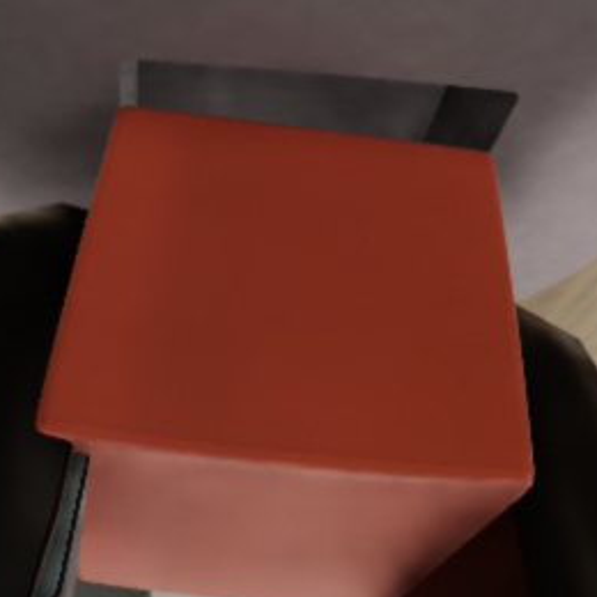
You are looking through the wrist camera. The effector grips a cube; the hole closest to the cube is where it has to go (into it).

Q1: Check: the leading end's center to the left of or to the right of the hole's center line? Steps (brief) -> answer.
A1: Leading end at (286, 243), hole at (298, 185)
Gap along the axis ≈ 5.2 mm
Pushed straight in, it lands at (286, 194)
Its miss has a component of 12.4 px to the left
Scale that way ≈ 11.1 px/mm
Offset = 12.4 / 11.1 = 1.1 mm
=> left
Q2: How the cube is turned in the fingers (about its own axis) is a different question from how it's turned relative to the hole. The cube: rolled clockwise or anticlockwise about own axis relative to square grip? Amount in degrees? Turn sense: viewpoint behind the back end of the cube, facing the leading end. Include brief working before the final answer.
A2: Across its leading end, its midline runs from (120, 223) to (448, 262)
Square in the fingers, that would run from (121, 212) to (443, 272)
So it's rolled about 6° anticlockwise
=> 6° anticlockwise
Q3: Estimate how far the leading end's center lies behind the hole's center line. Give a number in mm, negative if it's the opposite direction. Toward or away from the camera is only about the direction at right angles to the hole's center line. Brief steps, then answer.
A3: Leading end at (286, 243), hole at (298, 185)
Gap along the axis ≈ 5.2 mm
Pushed straight in, it lands at (286, 194)
Its miss has a component of 8.1 px away from the viewer
Scale that way ≈ 6.08 px/mm
Offset = 8.1 / 6.08 = 1.3 mm
=> +1.3
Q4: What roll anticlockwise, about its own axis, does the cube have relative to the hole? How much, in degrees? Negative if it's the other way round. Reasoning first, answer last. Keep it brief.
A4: Across its leading end, its midline runs from (120, 223) to (448, 262)
Matched to the hole, that would run from (120, 221) to (448, 264)
So it's rolled about 1° anticlockwise
=> +1
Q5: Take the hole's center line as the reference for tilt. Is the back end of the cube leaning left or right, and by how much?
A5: Left, 3°
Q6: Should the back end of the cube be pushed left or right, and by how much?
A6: Right, 3°
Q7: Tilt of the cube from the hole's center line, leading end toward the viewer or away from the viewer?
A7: away
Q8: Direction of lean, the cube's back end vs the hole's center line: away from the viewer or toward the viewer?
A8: toward
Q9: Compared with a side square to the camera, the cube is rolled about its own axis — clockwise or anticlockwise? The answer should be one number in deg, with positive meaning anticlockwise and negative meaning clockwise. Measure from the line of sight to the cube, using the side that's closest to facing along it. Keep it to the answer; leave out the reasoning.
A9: -4
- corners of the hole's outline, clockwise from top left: (119, 58), (522, 92), (421, 274), (126, 257)
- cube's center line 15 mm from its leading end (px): (275, 392)
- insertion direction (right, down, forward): [0.01, -0.84, 0.54]
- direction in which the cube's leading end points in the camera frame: [0.07, -0.73, 0.68]
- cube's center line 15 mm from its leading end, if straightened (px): (287, 406)
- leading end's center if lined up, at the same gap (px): (299, 235)
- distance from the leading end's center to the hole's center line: 1.7 mm
